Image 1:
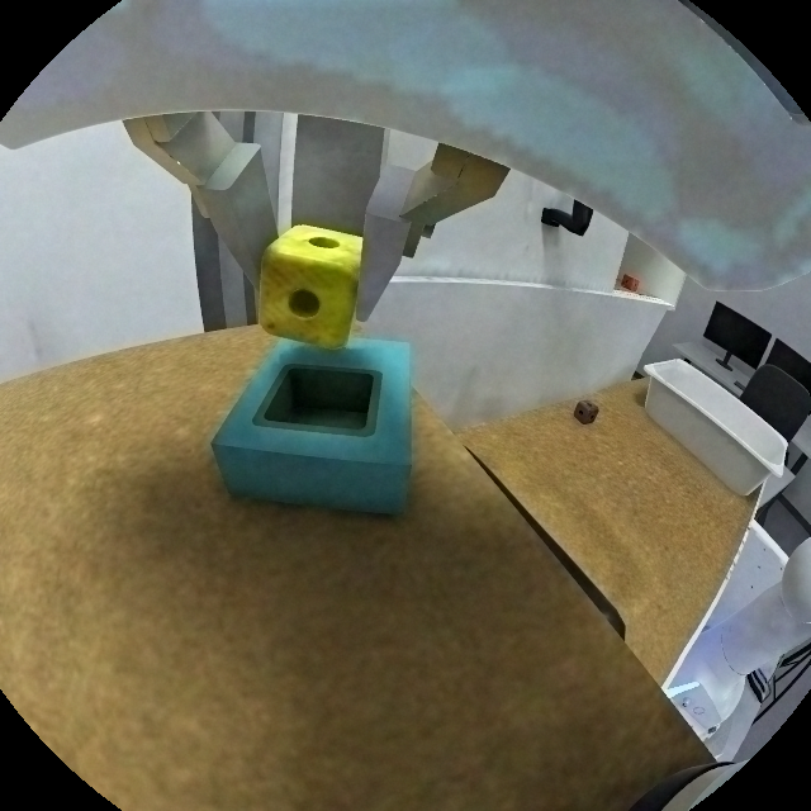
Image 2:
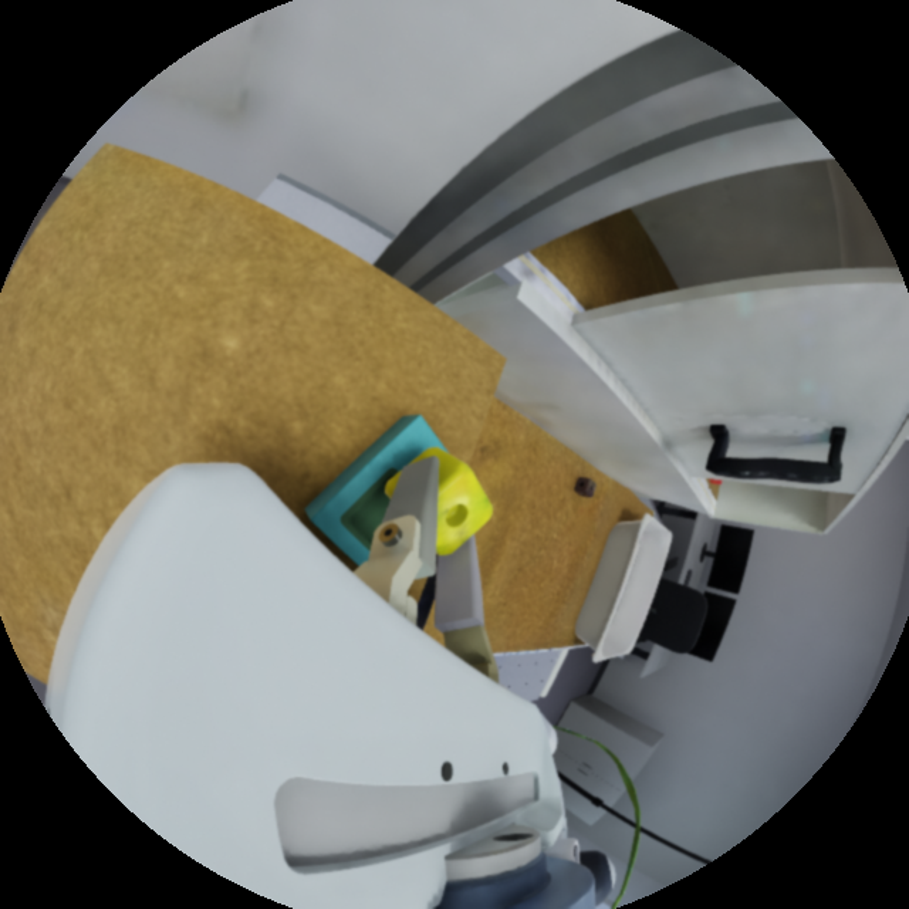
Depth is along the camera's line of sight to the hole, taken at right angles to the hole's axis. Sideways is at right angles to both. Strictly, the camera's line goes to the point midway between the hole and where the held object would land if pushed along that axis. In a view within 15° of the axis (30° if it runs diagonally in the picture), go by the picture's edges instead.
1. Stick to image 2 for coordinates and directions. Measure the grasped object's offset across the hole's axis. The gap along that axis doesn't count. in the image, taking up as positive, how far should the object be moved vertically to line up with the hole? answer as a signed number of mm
-24.9 mm
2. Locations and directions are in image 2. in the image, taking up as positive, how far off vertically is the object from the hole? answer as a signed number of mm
+24.9 mm
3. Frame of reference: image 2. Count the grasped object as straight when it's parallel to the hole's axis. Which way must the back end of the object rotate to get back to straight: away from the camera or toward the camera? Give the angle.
Toward the camera, 6.4°
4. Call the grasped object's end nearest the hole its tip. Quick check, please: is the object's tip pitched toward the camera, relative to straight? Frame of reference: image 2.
Yes
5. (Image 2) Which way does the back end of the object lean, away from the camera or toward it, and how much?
Away from the camera, 6.4 degrees.
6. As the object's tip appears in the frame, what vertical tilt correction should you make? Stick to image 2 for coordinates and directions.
Tip tilted down
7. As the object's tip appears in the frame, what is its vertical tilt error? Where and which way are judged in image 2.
Tip tilted up
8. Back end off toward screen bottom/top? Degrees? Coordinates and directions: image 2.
Toward screen bottom, 11.8°
